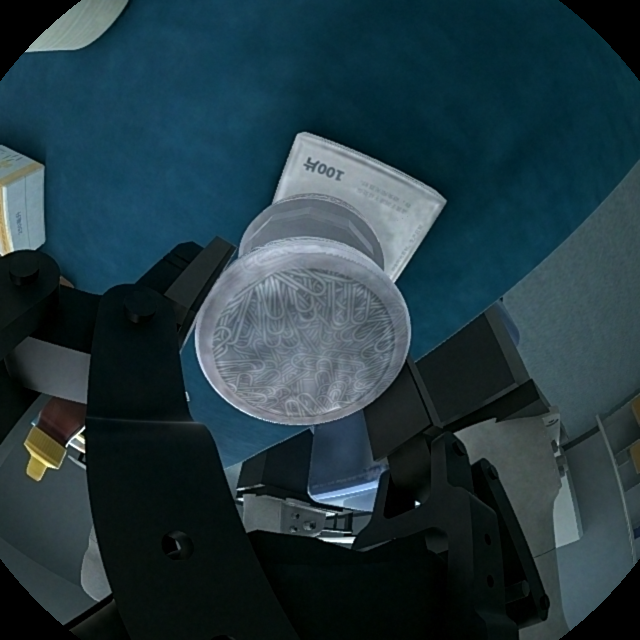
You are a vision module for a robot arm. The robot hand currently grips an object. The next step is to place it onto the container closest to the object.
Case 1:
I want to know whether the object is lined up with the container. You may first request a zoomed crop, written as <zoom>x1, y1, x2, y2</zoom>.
<zoom>130, 130, 420, 420</zoom>
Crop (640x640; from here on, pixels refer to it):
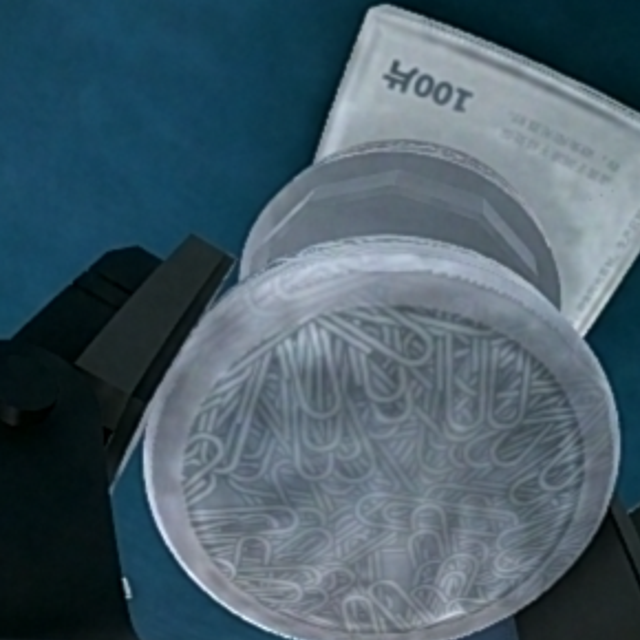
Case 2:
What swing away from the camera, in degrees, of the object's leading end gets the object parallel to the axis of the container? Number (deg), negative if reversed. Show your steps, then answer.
Leading end at (382, 458)
10 mm back along its center line: (387, 502)
If it were straight, that would be at (371, 513)
The difference has a component of 11.6 px closer to the camera
At about 5.02 px/mm, that's 11.6 / 5.02 = 2.3 mm
Its rear end leans asin(2.3 / 10) = 13° that way, so its leading end points farther from the camera
Answer: -13
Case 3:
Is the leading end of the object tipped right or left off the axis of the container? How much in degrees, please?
9° left
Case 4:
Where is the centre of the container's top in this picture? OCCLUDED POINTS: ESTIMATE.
(390, 334)
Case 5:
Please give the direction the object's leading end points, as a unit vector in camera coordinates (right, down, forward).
[-0.11, -0.50, 0.86]
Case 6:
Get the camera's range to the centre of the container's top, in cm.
10.9 cm
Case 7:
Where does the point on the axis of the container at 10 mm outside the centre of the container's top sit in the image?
(382, 367)
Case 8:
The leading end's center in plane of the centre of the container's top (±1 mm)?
No
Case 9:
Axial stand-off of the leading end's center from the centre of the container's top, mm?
31.0 mm
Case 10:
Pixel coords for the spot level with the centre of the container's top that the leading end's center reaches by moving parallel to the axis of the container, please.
(406, 335)
